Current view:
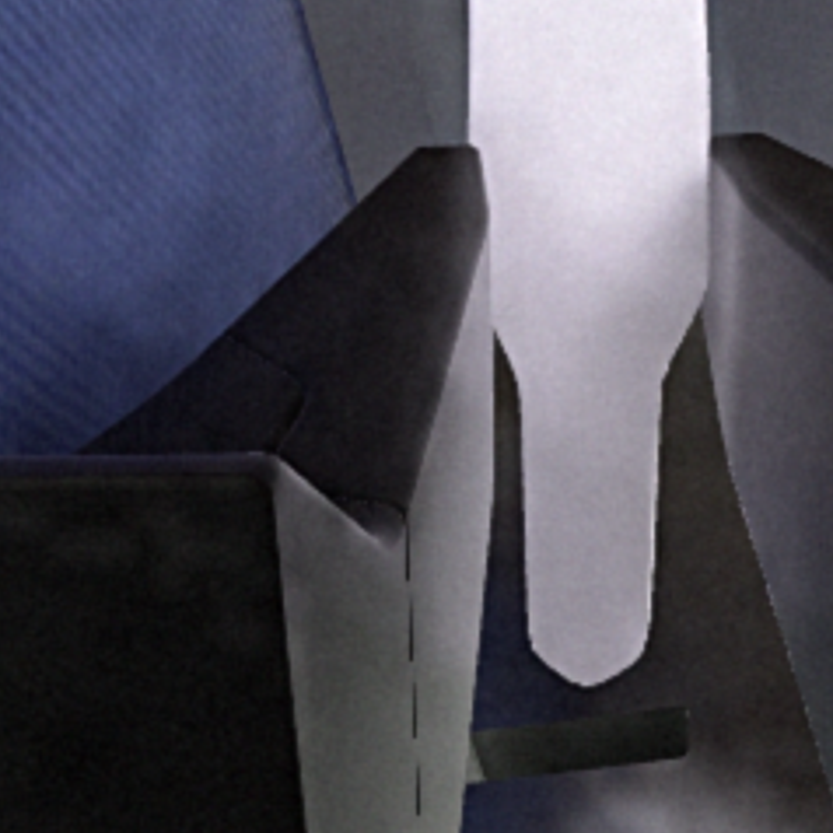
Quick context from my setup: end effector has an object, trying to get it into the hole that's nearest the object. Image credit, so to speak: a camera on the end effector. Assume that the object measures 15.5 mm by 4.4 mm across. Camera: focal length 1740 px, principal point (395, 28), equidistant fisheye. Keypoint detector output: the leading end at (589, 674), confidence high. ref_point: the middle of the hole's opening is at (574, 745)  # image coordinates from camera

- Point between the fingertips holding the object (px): (567, 220)
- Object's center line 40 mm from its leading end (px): (589, 112)
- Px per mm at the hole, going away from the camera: 9.3
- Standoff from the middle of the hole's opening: 6.7 mm
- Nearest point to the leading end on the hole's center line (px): (555, 680)
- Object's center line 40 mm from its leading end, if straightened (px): (450, 175)
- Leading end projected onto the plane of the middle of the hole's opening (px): (607, 739)

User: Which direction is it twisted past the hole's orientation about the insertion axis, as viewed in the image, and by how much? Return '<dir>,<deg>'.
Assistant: clockwise,2.2

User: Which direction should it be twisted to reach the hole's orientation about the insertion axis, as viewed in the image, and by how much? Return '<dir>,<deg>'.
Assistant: counterclockwise,2.2

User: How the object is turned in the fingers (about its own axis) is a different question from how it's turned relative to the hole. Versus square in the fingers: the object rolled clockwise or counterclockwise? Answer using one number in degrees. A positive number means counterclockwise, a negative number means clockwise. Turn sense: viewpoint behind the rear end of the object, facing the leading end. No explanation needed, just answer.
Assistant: -11.4

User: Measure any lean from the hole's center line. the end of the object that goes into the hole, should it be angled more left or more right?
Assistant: right

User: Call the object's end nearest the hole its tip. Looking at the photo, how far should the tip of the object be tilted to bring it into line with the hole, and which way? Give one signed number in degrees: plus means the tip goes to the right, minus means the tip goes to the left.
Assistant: 13.9°

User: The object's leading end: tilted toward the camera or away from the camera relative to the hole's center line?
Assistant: Toward

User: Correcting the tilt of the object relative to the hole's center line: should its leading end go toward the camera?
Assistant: No
